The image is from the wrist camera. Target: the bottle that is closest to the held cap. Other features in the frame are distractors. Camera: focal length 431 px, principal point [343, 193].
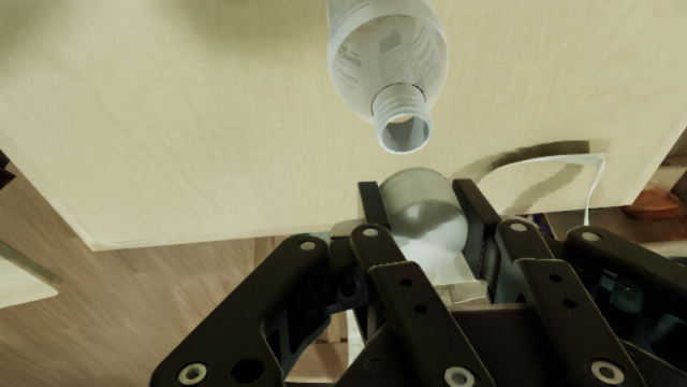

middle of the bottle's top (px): [405, 134]
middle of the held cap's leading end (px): [413, 202]
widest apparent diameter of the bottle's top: 56 px
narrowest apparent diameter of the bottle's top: 40 px
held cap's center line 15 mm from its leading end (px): [421, 224]
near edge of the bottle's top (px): [400, 113]
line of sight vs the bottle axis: 43°
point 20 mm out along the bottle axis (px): [412, 165]
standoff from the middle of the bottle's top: 39.4 mm
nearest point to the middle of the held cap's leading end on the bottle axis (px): [420, 200]
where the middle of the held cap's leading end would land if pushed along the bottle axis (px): [398, 136]
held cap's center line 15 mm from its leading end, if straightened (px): [420, 233]

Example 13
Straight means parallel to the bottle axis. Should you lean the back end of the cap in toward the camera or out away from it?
away

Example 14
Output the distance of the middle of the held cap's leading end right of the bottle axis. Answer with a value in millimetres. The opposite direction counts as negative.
-3.0

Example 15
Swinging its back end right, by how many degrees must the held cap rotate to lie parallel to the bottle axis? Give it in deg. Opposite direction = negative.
-4

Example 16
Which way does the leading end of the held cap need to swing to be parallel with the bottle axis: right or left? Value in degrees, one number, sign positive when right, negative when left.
4
